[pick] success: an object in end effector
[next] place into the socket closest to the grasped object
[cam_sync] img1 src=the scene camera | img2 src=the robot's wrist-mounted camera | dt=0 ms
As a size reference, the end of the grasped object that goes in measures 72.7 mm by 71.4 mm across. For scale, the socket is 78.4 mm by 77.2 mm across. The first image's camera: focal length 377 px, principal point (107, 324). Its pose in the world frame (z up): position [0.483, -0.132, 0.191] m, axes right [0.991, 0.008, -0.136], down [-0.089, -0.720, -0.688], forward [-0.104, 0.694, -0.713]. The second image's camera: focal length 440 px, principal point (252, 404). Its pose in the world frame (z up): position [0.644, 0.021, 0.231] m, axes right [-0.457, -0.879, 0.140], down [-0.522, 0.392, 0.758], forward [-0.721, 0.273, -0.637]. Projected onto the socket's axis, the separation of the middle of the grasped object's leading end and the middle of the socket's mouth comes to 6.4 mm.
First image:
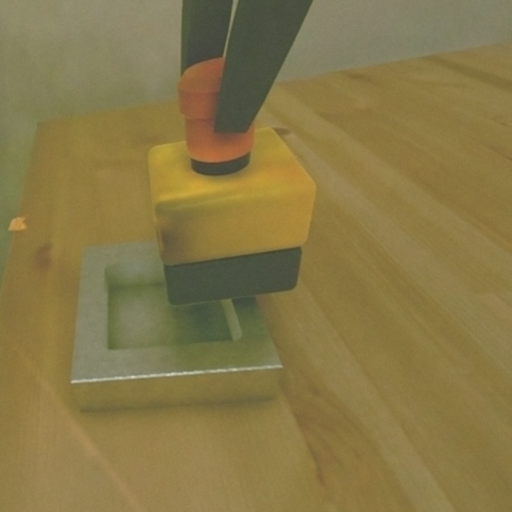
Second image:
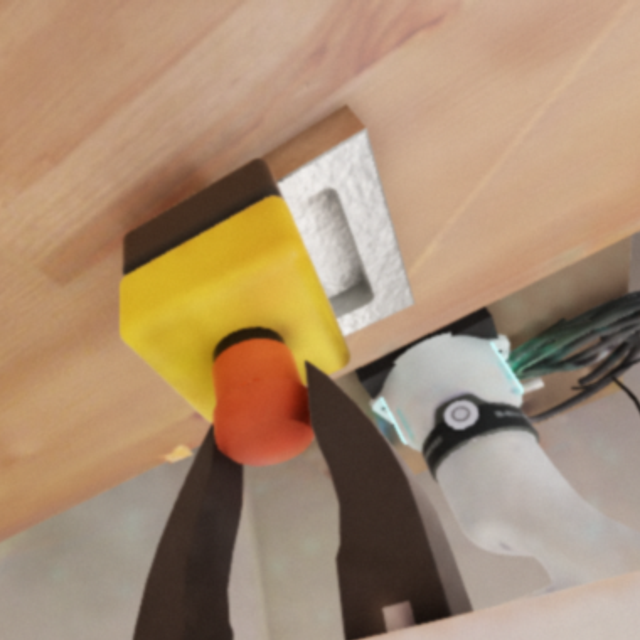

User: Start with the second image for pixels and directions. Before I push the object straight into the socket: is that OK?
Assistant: No. Swing the object's tail end 5.1 deg toward the viewer, pivoting on its leading end. Move the object 27.8 mm to the right and 31.5 mm away from the viewer. Then guide it straight in.
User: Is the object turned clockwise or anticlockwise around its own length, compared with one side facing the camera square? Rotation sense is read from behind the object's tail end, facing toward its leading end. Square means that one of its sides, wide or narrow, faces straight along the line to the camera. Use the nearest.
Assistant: Anticlockwise
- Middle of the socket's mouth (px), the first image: (165, 297)
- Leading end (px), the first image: (220, 263)
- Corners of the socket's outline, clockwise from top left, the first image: (104, 265), (216, 253), (244, 339), (102, 350)
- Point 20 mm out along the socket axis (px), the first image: (164, 272)
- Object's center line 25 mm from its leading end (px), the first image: (220, 229)
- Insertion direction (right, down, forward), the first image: [0.14, 0.69, 0.71]
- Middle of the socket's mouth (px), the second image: (290, 283)
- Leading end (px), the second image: (226, 255)
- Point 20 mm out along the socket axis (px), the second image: (297, 306)
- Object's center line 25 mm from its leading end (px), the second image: (232, 289)
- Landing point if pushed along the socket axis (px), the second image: (224, 248)
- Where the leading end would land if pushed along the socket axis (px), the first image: (219, 271)
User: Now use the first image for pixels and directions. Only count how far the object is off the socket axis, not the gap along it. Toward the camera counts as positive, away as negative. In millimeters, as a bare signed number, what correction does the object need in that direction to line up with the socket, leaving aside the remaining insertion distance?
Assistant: 25.5
